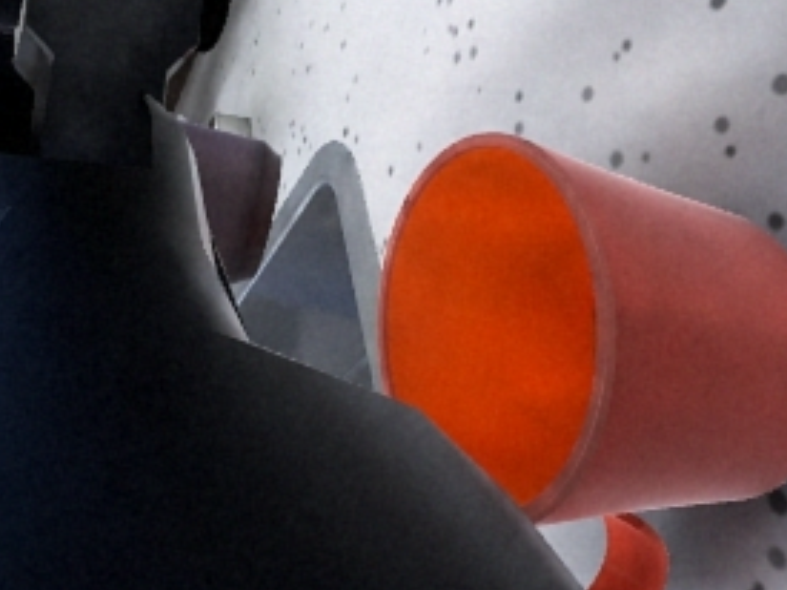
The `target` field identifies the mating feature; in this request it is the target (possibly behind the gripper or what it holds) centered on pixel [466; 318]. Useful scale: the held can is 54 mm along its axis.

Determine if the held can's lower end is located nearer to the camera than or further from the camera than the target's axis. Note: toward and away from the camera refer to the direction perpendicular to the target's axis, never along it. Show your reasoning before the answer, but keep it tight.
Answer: Leading end at [266, 217], target at [466, 318]
Gap along the axis ≈ 22.8 mm
Pushed straight in, it lands at [379, 232]
Its miss has a component of 91.8 px further from the camera
Scale that way ≈ 3.05 px/mm
Offset = 91.8 / 3.05 = 30.1 mm
Final answer: Further
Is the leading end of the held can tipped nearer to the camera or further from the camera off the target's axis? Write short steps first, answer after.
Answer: Leading end at [266, 217]
10 mm back along its center line: [214, 204]
If it were straight, that would be at [215, 210]
The difference has a component of 3.6 px further from the camera
At about 1.5 px/mm, that's 3.6 / 1.5 = 2.4 mm
Its back end leans asin(2.4 / 10) = 14° that way, so its leading end points nearer to the camera
Final answer: Nearer
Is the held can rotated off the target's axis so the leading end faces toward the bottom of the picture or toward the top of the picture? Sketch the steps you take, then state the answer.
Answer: Leading end at [266, 217]
10 mm back along its center line: [214, 204]
If it were straight, that would be at [215, 210]
The difference has a component of 6.4 px toward the top of the picture
At about 5.35 px/mm, that's 6.4 / 5.35 = 1.2 mm
Its back end leans asin(1.2 / 10) = 7° that way, so its leading end points toward the bottom of the picture
Final answer: Down
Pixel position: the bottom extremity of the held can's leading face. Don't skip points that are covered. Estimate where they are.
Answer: [252, 282]
